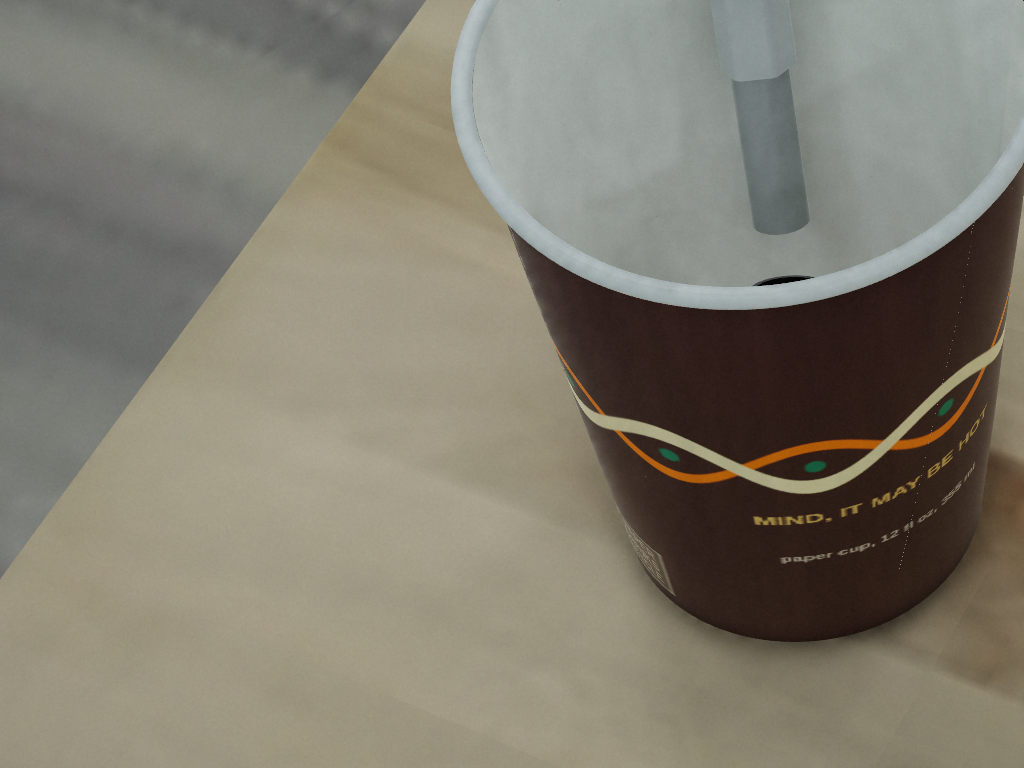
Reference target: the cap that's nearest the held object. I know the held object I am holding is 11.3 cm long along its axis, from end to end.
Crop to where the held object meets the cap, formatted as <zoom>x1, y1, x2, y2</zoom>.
<zoom>620, 0, 1000, 380</zoom>
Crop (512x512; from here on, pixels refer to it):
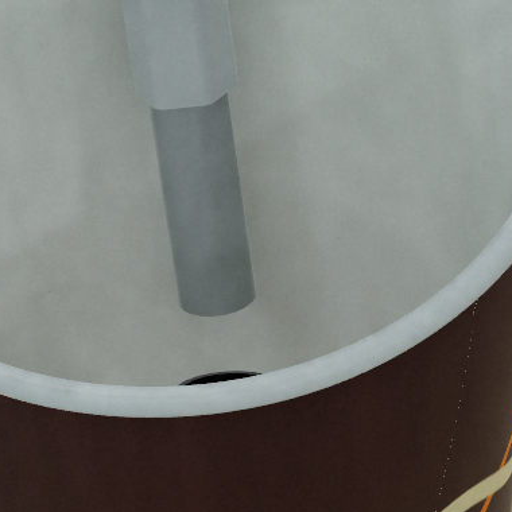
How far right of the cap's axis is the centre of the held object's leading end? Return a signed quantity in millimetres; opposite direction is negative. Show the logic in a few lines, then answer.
Leading end at (217, 297), cap at (225, 388)
Gap along the axis ≈ 11.7 mm
Pushed straight in, it lands at (225, 394)
Its miss has a component of 0.8 px left
Scale that way ≈ 8.69 px/mm
Offset = 0.8 / 8.69 = 0.1 mm
So: -0.1
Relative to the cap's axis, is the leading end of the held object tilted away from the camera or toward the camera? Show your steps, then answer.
If it were straight, the held object would be seen about 72° from end-on
It's seen about 62° from end-on
Its rear end leans 72 - 62 = 10° toward the camera, so its leading end points away from the camera
So: Away
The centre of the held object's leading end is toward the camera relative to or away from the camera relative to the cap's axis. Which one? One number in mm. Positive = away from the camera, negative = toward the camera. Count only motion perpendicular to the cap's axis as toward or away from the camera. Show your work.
Leading end at (217, 297), cap at (225, 388)
Gap along the axis ≈ 11.7 mm
Pushed straight in, it lands at (225, 394)
Its miss has a component of 6.0 px toward the camera
Scale that way ≈ 2.82 px/mm
Offset = 6.0 / 2.82 = 2.1 mm
So: -2.1
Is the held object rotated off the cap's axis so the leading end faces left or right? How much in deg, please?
Right, 3°
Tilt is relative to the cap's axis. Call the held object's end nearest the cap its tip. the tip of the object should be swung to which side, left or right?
left
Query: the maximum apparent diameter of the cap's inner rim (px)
89 px
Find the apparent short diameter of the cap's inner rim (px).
29 px
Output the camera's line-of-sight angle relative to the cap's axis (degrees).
71°
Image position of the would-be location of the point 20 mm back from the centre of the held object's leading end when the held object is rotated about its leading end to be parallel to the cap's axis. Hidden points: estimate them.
(204, 130)
